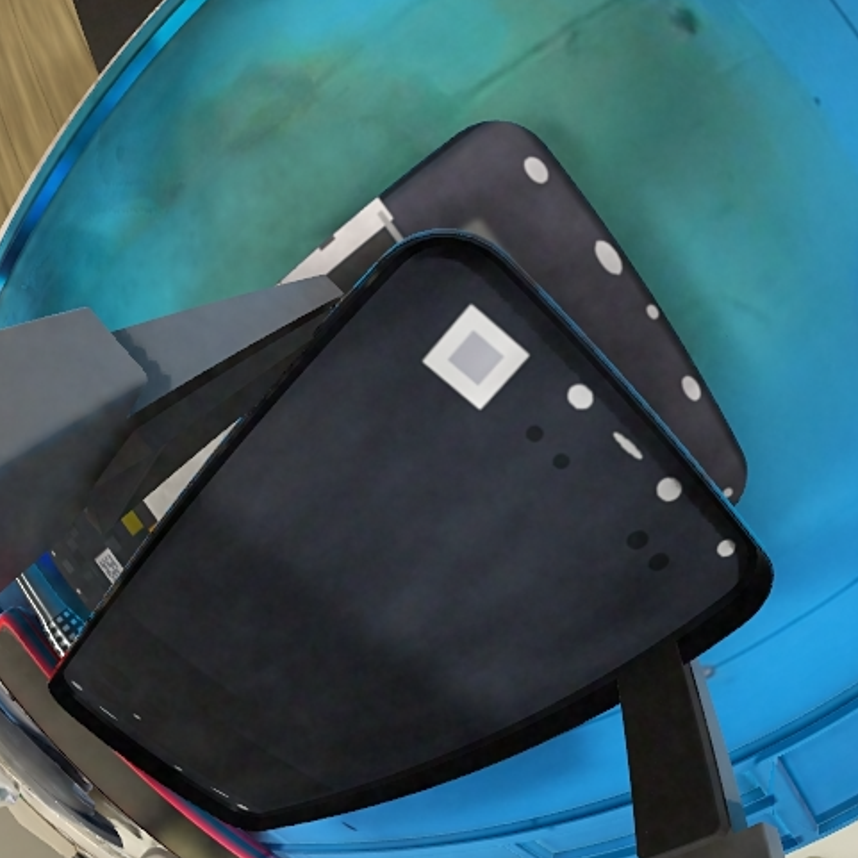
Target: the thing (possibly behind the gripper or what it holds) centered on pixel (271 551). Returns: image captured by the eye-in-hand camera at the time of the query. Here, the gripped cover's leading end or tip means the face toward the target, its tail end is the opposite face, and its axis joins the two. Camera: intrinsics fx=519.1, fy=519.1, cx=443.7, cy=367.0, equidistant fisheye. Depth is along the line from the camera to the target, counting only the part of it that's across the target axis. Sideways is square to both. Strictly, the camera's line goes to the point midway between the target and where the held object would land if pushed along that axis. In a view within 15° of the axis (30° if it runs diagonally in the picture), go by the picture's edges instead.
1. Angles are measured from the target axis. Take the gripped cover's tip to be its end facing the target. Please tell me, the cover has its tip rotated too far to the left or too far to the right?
Too far to the left.

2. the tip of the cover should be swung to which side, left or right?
right

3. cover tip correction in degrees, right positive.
7

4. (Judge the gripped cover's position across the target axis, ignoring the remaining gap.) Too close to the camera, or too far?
Too far.

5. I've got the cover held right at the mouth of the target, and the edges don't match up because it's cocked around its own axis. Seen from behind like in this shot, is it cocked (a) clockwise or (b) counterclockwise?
b

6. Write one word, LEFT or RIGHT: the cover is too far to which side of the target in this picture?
RIGHT
